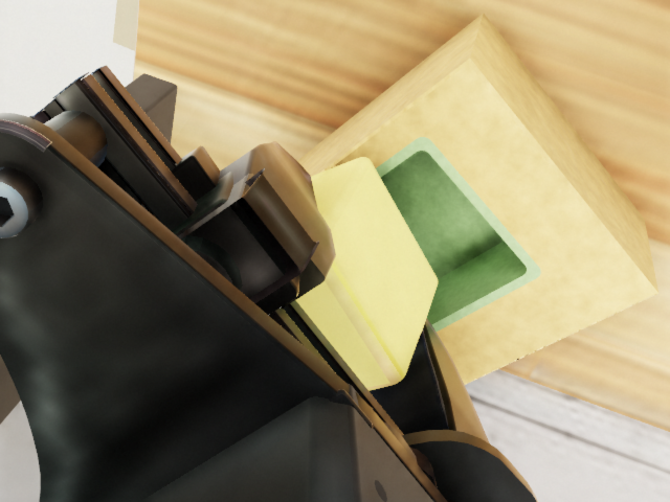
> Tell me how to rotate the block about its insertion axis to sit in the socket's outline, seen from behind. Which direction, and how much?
Counterclockwise, 13 degrees
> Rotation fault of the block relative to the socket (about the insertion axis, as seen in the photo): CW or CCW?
CW
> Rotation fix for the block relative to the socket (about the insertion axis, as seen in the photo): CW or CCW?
CCW
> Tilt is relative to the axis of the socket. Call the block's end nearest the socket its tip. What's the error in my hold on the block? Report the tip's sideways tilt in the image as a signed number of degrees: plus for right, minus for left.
3°
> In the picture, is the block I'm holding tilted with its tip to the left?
No
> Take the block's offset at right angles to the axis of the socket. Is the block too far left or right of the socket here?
left
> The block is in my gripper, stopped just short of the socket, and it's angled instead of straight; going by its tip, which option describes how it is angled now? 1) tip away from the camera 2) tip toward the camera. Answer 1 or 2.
2
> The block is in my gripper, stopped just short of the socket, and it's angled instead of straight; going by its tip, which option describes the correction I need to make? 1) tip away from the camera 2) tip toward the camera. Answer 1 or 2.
1
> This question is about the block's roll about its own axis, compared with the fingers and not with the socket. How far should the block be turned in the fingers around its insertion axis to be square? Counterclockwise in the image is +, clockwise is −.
6°
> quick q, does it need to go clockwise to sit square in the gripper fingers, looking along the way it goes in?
no
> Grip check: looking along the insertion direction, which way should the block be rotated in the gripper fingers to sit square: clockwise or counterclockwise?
Counterclockwise
